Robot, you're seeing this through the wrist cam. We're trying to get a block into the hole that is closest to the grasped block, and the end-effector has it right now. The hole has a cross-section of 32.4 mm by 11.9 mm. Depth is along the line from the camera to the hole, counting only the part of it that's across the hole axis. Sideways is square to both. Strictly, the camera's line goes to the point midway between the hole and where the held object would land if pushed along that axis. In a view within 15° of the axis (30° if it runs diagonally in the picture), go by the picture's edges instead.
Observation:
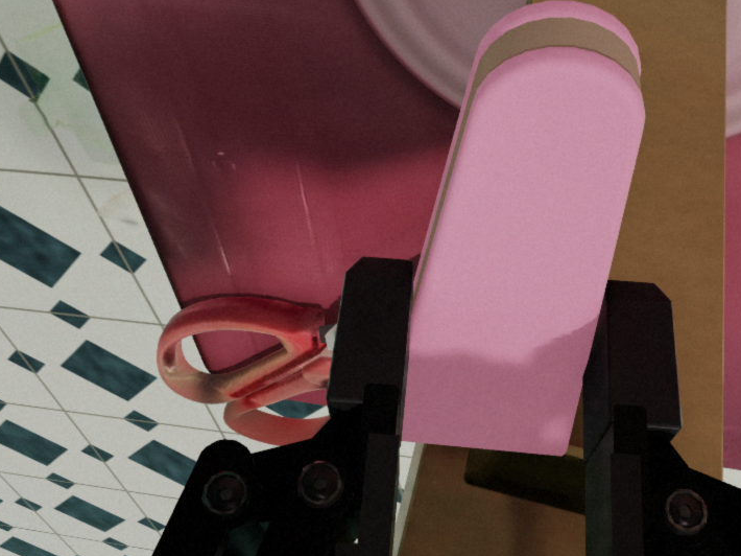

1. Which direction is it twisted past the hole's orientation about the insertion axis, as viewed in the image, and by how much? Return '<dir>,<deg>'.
counterclockwise,8
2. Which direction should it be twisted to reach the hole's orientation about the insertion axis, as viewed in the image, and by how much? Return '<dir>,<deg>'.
clockwise,8
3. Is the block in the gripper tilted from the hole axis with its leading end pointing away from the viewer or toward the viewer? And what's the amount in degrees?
away, 4 degrees
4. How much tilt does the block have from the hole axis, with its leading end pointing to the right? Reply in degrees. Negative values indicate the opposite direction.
3
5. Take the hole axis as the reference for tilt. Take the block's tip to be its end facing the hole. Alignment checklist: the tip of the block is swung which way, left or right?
right
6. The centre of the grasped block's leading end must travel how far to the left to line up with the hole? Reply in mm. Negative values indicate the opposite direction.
-16.8
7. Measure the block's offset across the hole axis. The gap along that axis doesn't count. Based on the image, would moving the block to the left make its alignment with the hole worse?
Yes
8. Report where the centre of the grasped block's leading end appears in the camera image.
(473,423)
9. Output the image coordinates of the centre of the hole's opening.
(562,475)
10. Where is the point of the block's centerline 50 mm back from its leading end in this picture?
(525,235)
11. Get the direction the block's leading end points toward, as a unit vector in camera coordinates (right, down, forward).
[-0.11, 0.57, 0.81]
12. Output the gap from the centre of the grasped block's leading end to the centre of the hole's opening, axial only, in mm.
4.9 mm
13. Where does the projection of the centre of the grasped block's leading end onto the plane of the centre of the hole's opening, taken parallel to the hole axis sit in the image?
(467,437)
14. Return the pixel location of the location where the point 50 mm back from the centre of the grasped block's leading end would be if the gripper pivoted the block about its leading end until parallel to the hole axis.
(557,226)
